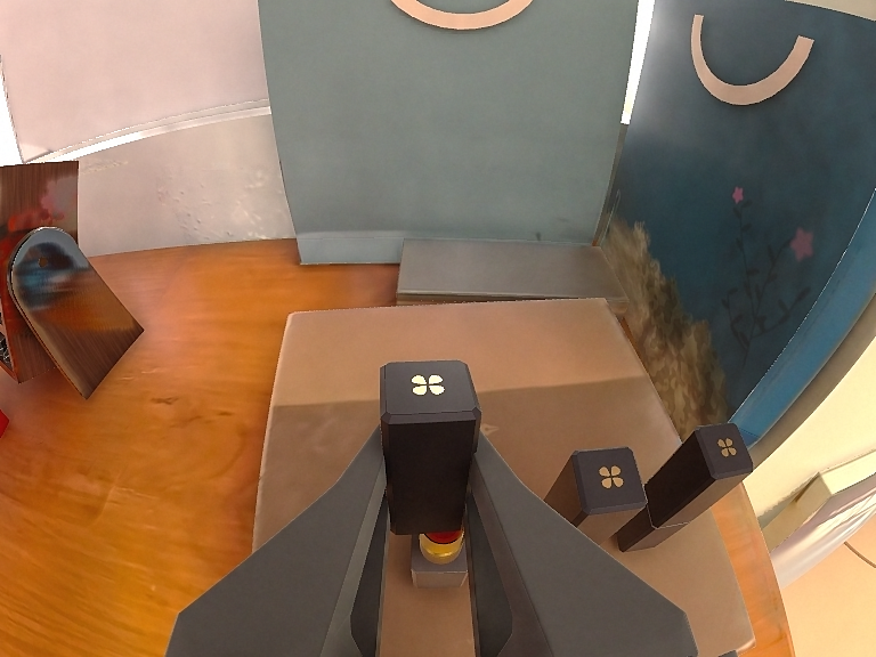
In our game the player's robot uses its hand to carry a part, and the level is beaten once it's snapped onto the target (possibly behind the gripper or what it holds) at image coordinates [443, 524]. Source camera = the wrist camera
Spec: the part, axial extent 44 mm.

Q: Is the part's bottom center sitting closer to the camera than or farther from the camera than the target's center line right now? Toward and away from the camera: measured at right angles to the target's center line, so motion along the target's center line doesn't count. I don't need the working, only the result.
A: farther
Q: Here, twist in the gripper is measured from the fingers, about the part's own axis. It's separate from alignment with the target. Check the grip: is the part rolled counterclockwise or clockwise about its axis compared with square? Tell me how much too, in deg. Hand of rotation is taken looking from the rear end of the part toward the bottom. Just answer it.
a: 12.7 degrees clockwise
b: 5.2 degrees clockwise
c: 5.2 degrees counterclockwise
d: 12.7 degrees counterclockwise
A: c
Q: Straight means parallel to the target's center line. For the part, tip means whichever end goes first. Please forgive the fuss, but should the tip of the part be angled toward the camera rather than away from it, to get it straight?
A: No
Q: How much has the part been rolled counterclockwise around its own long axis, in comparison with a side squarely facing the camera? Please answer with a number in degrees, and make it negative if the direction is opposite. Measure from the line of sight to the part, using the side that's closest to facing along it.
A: 6.3
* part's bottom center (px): (424, 503)
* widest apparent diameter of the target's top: 44 px
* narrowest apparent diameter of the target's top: 39 px
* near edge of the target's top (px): (442, 544)
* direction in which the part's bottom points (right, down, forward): [-0.03, 0.86, 0.50]
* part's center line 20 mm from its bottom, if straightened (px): (424, 473)
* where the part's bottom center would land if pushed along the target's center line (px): (425, 513)
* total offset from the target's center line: 0.66 cm
